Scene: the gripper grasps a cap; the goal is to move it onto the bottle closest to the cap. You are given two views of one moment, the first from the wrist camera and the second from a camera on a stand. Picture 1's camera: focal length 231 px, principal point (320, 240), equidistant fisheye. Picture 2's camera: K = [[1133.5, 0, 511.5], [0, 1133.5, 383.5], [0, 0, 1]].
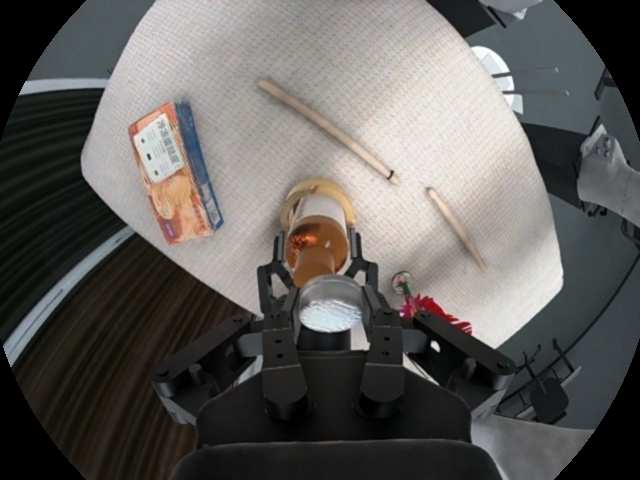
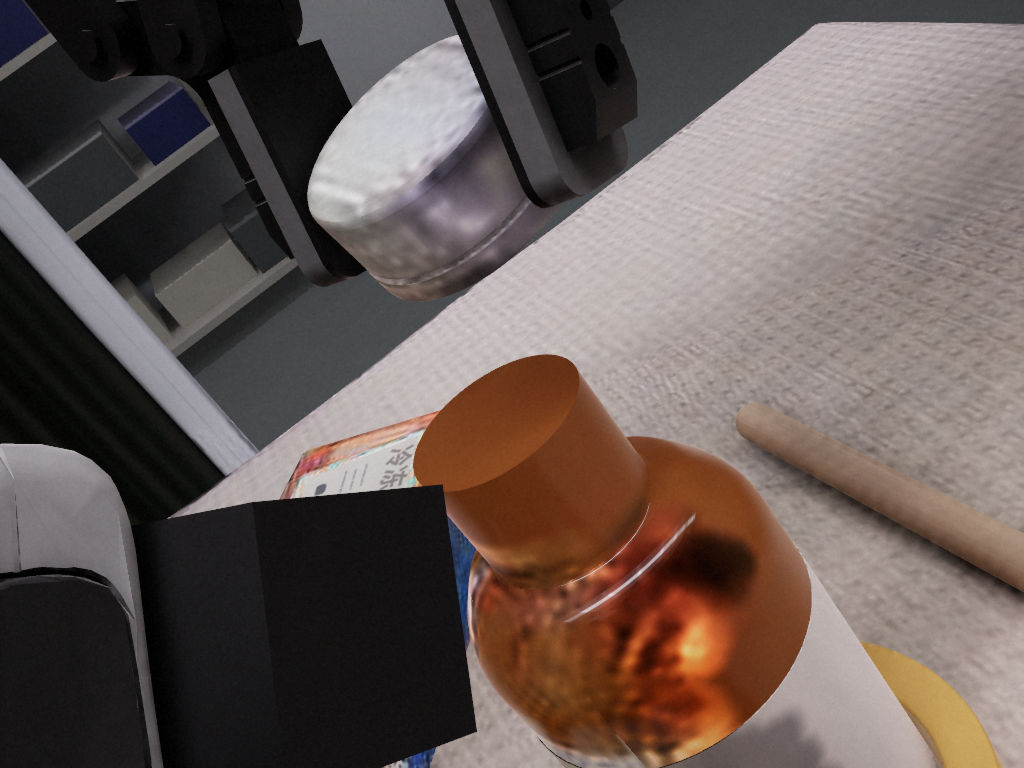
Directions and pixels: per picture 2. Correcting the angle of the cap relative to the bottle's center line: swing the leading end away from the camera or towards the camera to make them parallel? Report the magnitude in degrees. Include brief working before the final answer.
If it were straight, the cap would be seen about 71° from end-on
It's seen about 62° from end-on
Its back end leans 71 - 62 = 9° towards the camera, so its leading end points away from the camera
Answer: 9° towards
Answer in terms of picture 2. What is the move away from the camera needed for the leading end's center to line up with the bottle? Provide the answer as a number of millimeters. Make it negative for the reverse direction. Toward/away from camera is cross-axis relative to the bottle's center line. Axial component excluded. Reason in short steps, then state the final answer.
Picture 2: leading end at (477, 202), bottle at (494, 419)
Picture 1: leading end at (331, 294), bottle at (313, 279)
Let g be the gap along the axis, d the offset away from picture 2's camera, and s the offset to the right in picture 2
s ≈ 18.5 mm
In picture 2 it looks 30.1 mm out along the axis: 0.88 g + 0.48 d - 0.03 s = 30.1
In picture 1 it looks 9.4 mm out along the axis: 0.61 g - 0.55 d - 0.57 s = 9.4
Solving: g = 34.0 mm, d = 1.5 mm
Answer: -1.5
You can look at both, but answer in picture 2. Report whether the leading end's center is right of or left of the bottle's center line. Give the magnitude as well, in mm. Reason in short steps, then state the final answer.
Leading end at (477, 202), bottle at (494, 419)
Gap along the axis ≈ 34.0 mm
Pushed straight on, it lands at (579, 356)
Its miss has a component of 105.3 px right
Scale that way ≈ 5.7 px/mm
Offset = 105.3 / 5.7 = 18.5 mm
Answer: 18.5 mm right
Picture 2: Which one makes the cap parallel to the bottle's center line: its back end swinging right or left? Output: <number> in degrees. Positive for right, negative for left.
+8
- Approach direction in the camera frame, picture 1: [0.01, -0.46, 0.89]
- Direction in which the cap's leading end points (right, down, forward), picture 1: [0.01, -0.64, 0.77]
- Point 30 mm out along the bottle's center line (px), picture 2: (399, 289)
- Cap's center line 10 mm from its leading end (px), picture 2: (439, 160)
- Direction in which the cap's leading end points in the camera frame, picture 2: [0.58, 0.56, 0.59]
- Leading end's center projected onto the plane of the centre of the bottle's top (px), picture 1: (329, 265)
